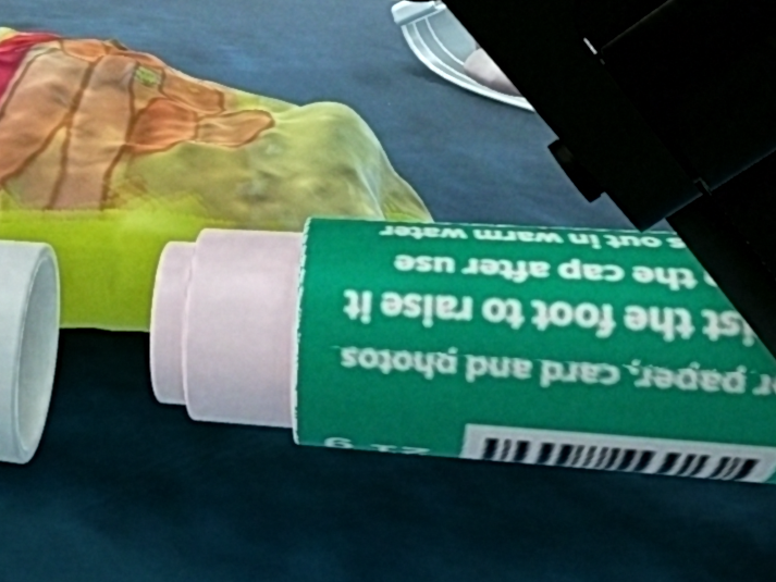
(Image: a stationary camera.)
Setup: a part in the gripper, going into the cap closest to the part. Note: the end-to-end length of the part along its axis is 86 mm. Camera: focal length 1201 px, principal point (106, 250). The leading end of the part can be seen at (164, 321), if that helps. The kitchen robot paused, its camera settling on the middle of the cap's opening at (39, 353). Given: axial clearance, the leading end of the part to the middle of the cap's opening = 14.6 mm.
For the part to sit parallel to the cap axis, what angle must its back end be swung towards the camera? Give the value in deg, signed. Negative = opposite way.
-5
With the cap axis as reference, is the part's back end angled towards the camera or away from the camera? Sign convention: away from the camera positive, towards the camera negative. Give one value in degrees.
-5
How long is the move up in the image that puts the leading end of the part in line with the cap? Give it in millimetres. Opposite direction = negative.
-5
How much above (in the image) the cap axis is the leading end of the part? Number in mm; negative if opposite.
+5
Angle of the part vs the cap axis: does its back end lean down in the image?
no
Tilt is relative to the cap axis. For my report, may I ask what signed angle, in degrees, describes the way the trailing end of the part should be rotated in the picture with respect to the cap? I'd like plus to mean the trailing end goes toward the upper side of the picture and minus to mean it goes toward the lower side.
-2°
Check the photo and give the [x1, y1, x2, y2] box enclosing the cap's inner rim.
[18, 259, 57, 448]
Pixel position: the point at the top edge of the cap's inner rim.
(49, 258)
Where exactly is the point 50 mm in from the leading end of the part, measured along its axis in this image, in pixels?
(617, 349)
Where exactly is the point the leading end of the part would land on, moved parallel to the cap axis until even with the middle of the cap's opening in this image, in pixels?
(42, 309)
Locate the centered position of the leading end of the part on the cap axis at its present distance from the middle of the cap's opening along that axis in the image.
(160, 365)
